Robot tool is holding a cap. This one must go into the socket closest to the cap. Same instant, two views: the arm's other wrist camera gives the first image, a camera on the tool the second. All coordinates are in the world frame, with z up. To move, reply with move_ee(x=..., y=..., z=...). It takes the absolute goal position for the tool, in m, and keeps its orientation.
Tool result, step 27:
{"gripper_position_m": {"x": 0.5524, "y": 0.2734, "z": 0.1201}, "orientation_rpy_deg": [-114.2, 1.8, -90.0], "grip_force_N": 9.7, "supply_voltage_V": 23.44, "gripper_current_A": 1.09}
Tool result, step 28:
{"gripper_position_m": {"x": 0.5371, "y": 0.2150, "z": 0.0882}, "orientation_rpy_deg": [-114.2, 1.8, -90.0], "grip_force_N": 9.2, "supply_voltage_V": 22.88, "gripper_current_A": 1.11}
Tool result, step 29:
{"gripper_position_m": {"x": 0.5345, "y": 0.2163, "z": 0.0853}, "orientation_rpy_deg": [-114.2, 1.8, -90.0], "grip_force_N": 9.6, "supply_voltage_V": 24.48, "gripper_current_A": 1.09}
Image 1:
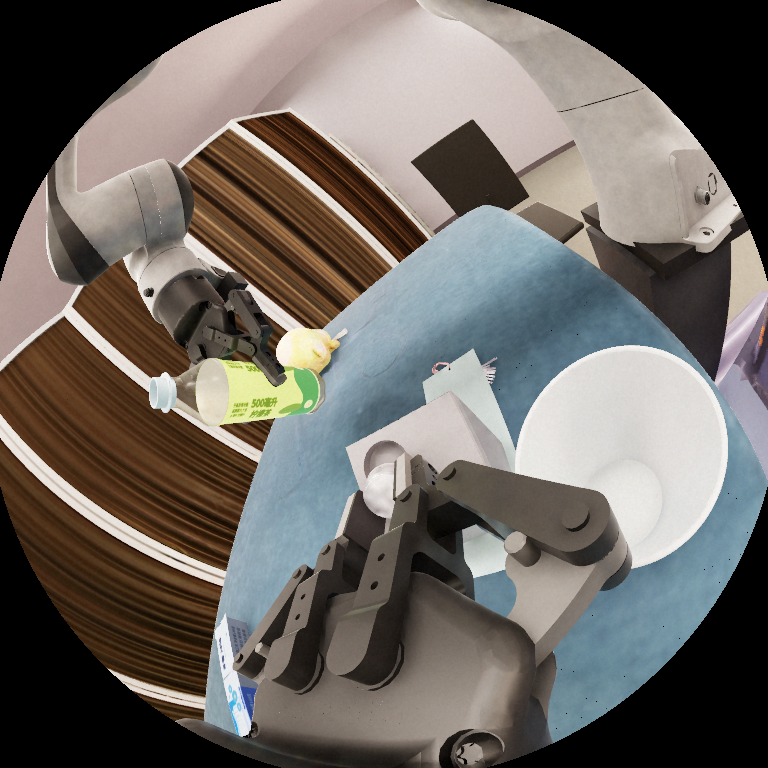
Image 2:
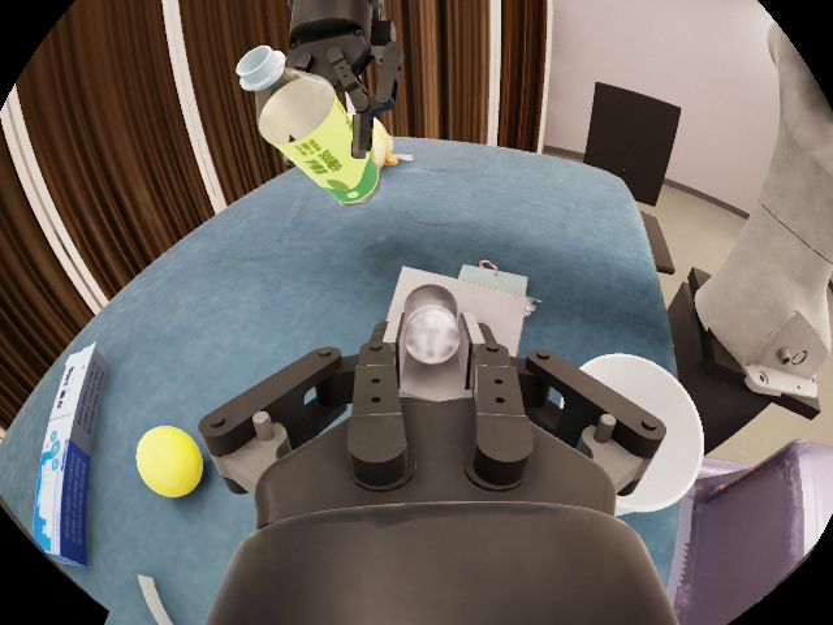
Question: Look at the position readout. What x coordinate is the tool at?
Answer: 0.5345
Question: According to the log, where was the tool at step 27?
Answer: {"x": 0.5524, "y": 0.2734, "z": 0.1201}
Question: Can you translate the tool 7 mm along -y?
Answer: move_ee(x=0.5345, y=0.2093, z=0.0853)
